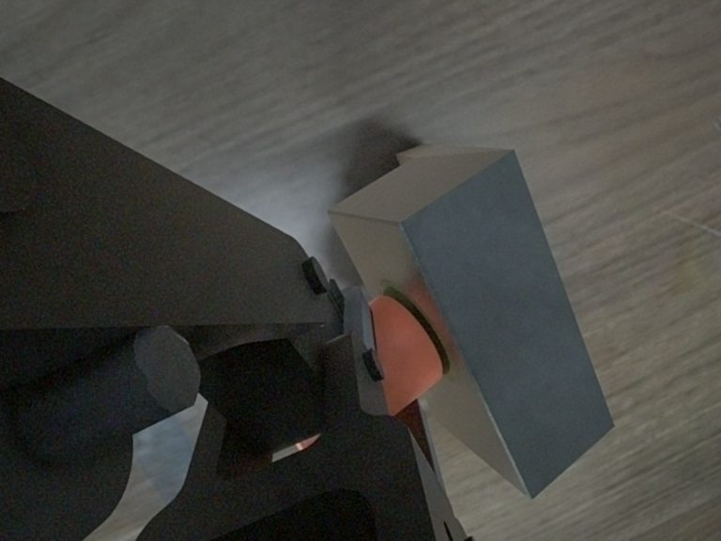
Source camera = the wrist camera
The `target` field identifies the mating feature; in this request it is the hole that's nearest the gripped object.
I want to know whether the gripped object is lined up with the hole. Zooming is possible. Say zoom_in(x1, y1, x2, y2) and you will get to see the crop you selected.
zoom_in(320, 240, 490, 410)
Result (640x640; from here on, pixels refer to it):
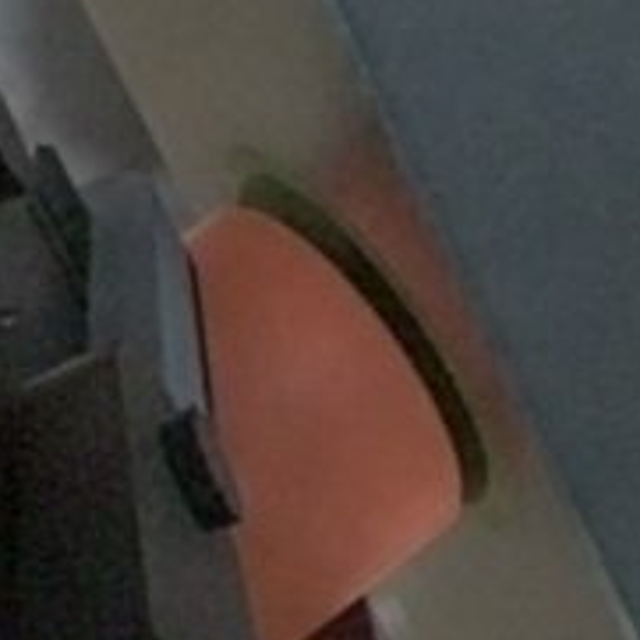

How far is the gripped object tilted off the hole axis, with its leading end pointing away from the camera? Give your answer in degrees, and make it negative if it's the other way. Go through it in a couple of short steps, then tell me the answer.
If it were straight, the gripped object would be seen about 75° from end-on
It's seen about 71° from end-on
Its tail end leans 75 - 71 = 4° toward the camera, so its leading end points away from the camera
=> 4

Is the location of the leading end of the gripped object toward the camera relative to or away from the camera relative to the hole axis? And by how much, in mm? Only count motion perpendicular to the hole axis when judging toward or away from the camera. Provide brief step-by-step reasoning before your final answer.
Leading end at (331, 365), hole at (357, 339)
Gap along the axis ≈ 2.9 mm
Pushed straight in, it lands at (366, 340)
Its miss has a component of 6.5 px toward the camera
Scale that way ≈ 4.13 px/mm
Offset = 6.5 / 4.13 = 1.6 mm
=> Toward, 1.6 mm
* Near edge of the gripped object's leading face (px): (387, 326)
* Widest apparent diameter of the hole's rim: 400 px
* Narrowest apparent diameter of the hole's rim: 108 px
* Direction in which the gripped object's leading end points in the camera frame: [0.79, -0.52, 0.32]
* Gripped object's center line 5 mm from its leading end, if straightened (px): (270, 409)
